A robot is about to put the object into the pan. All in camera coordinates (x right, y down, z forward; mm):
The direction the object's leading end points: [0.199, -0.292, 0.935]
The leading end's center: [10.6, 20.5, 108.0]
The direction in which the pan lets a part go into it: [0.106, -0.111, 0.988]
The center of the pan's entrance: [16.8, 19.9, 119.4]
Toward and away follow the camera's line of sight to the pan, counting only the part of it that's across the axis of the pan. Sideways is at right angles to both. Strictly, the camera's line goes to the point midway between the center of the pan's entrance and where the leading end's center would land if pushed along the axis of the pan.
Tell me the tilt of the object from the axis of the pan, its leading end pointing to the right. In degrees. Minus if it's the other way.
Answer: 6

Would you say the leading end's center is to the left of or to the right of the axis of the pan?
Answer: left

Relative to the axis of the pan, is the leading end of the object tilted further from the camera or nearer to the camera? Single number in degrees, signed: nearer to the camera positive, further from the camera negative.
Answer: 10

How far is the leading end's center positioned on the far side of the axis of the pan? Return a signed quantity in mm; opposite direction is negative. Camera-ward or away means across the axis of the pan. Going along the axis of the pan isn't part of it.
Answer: -1.0
